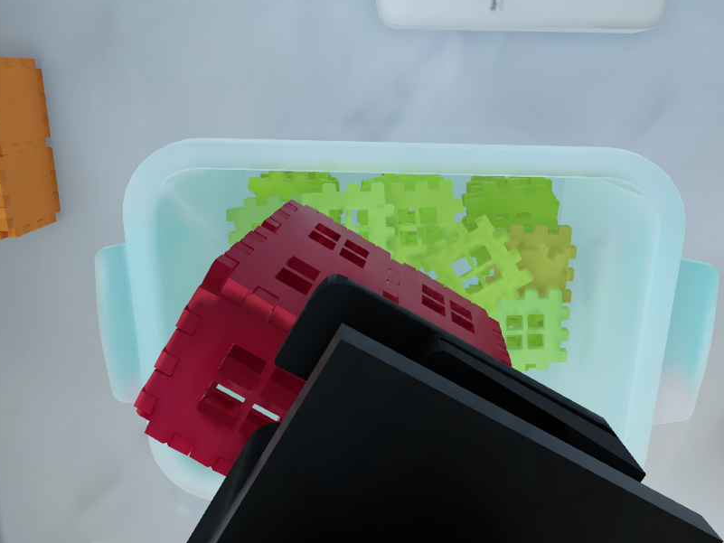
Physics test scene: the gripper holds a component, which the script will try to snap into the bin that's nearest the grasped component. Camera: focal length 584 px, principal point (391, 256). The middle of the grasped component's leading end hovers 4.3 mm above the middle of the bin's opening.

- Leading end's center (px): (366, 306)
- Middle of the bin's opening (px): (397, 346)
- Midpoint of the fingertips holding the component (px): (357, 392)
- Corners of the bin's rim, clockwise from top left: (137, 164), (672, 176), (619, 502), (172, 485)
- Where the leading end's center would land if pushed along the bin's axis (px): (367, 303)
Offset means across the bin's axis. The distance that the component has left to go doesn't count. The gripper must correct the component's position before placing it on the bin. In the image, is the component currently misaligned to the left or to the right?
To the left
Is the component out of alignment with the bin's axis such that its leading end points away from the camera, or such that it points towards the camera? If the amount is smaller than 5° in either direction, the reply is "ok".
ok
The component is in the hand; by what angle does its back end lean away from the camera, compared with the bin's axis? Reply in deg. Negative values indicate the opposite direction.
-0.8
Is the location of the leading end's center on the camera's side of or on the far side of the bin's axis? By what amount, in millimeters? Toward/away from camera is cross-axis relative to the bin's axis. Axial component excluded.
19.2 mm to the camera's side
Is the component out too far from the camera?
No
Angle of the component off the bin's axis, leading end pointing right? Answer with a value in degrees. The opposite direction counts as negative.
1.6
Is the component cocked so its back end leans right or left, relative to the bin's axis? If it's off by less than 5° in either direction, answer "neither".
neither
